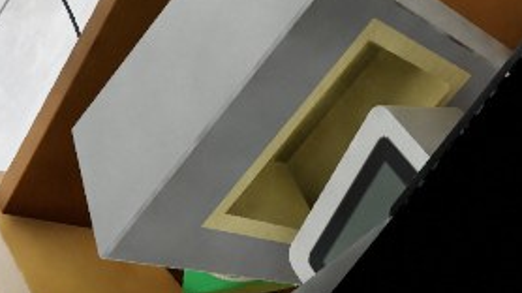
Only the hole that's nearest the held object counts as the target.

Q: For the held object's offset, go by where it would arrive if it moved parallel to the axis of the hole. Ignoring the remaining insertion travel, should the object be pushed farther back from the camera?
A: No.

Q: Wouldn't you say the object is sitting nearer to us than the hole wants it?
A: No

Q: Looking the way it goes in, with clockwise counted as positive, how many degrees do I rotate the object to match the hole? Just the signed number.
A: +13.0

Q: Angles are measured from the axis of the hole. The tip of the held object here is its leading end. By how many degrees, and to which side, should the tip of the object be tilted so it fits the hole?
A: 5.2° to the right

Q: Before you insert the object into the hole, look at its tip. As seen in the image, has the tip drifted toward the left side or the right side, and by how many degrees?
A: The left side, 5.2 degrees

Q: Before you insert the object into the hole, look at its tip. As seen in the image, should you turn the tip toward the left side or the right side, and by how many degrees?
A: The right side, 5.2 degrees

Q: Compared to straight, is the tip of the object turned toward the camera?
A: Yes

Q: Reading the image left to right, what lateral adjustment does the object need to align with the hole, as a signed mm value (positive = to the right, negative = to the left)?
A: -1.3 mm
